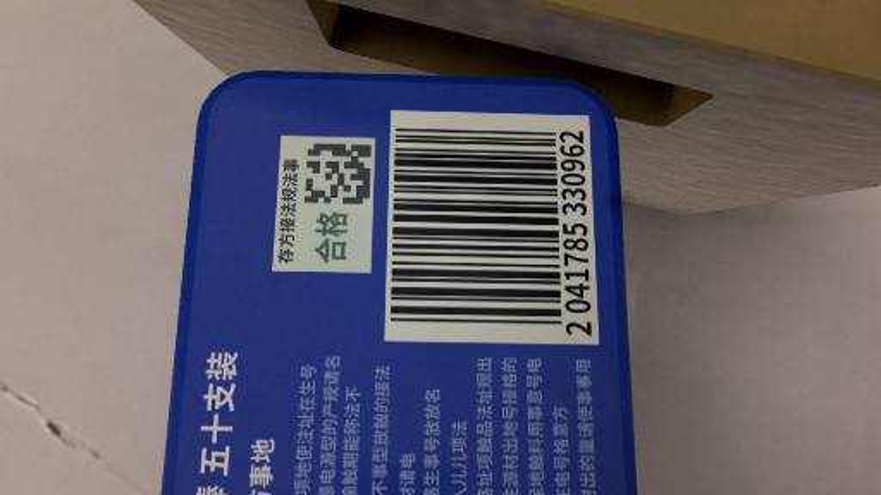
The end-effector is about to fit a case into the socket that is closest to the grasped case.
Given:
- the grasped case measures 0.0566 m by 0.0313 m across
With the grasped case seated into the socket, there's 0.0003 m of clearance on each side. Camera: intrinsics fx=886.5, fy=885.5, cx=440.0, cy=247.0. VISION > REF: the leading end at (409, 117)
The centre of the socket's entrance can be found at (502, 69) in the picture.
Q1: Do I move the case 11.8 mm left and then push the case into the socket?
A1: Not yet. That move goes the wrong way. Swing the case's rear end 12° left and 18° away from the camera, pivoting on its leading end. Move the case 11.8 mm right. Then push it straight in.
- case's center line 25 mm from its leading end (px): (406, 278)
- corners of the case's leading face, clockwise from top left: (224, 61), (594, 72), (555, 160), (259, 153)
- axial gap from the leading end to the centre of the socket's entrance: 10.3 mm
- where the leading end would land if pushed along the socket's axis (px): (425, 50)
